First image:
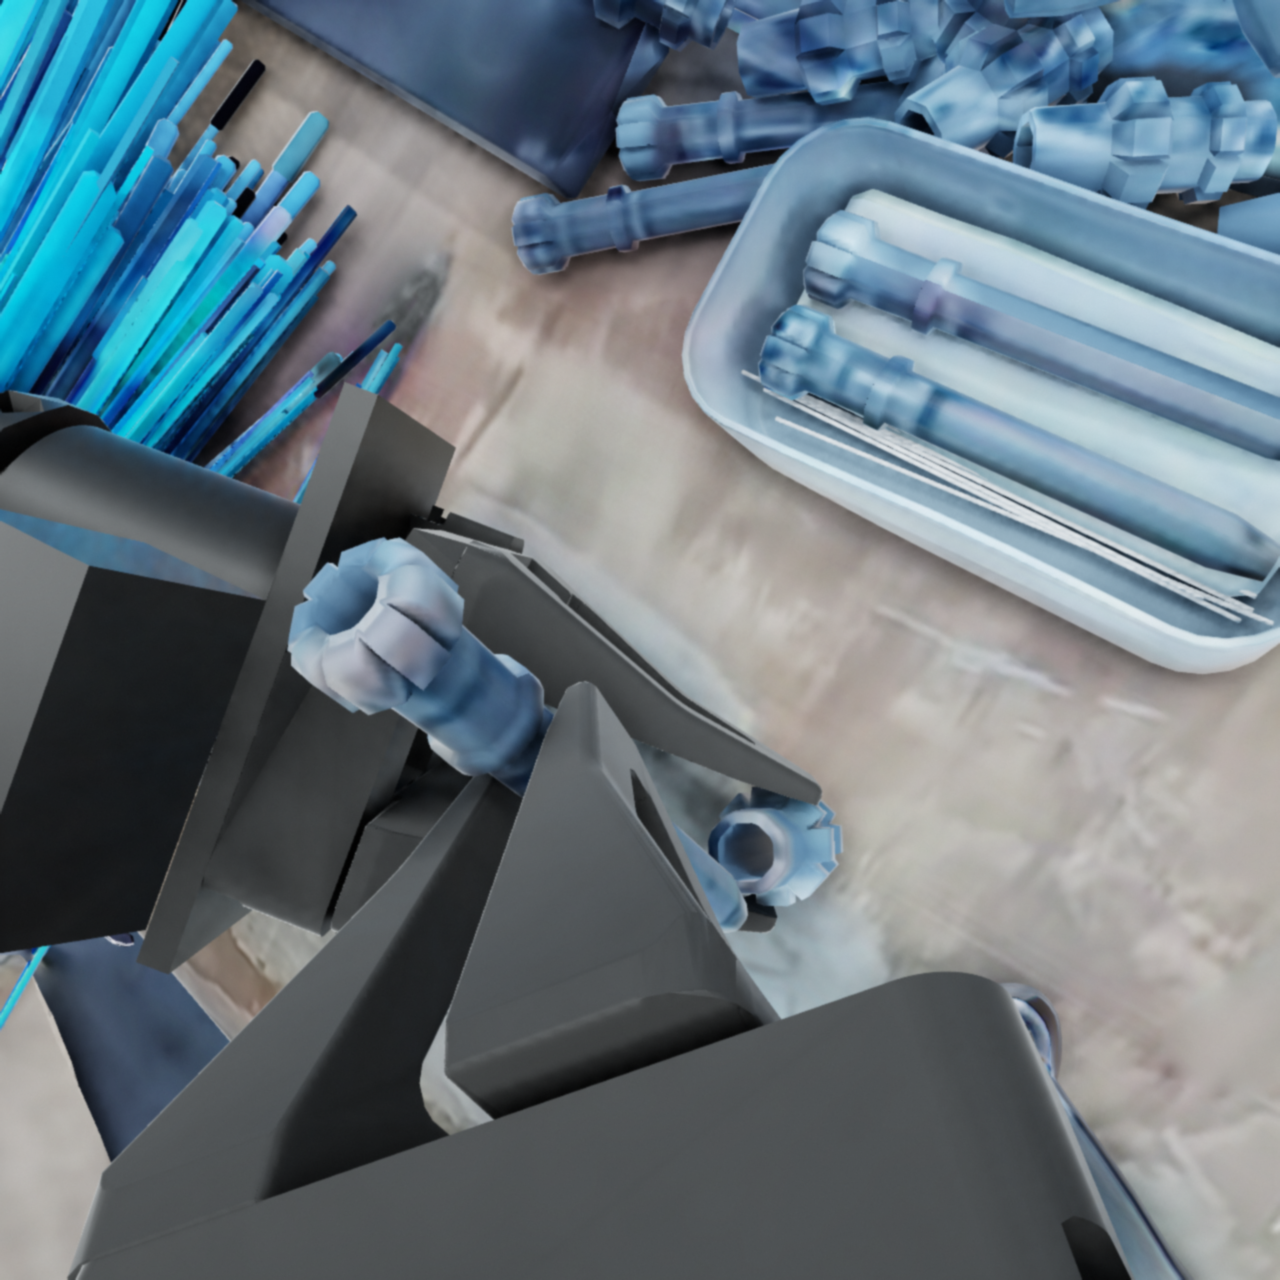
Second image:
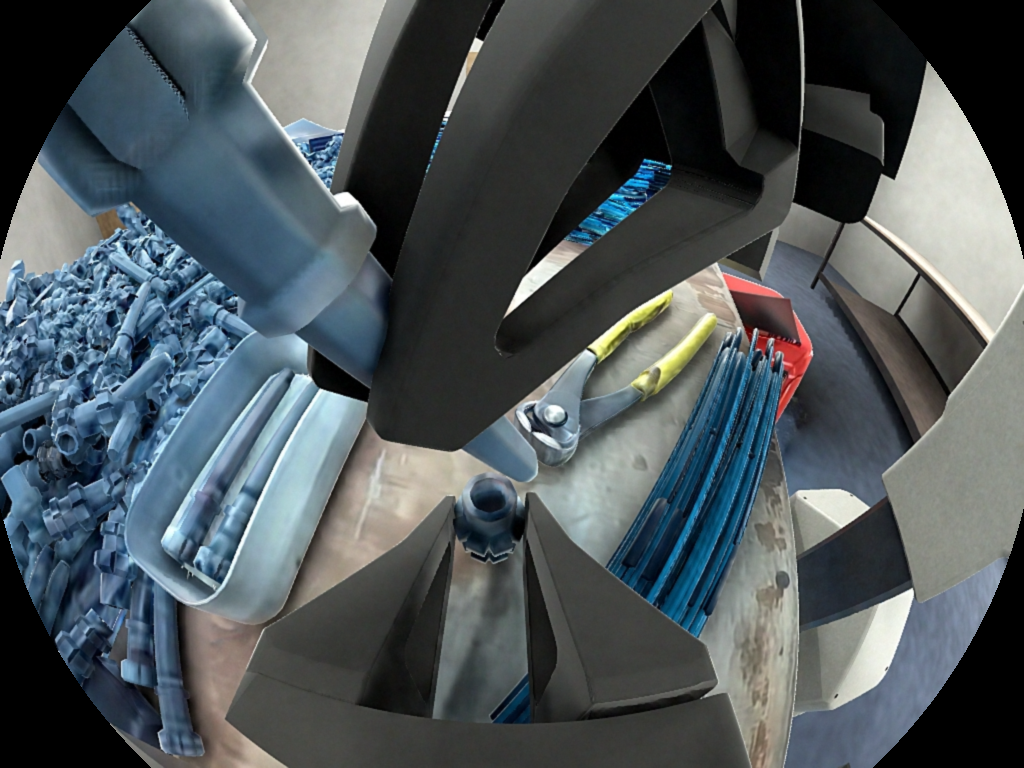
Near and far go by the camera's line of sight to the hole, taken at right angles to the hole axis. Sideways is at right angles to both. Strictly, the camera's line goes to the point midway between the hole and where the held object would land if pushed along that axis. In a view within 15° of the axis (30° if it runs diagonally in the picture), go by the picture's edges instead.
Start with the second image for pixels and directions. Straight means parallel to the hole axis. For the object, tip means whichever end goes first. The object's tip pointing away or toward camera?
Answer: away

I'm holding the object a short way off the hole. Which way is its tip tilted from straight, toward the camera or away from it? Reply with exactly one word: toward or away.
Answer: away

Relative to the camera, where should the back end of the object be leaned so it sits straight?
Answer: Away from the camera

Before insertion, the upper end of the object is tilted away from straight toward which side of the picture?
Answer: Left

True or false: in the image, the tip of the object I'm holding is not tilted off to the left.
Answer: True

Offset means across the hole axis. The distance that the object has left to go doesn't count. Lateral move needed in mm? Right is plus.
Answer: -8.6 mm

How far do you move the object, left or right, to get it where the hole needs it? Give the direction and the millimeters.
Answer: 8.6 mm left

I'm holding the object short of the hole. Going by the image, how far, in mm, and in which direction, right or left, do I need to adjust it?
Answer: 8.6 mm, left

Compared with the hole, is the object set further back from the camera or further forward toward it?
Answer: Further back

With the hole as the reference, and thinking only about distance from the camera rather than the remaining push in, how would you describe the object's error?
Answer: Further from the camera than the target

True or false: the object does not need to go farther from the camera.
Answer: True
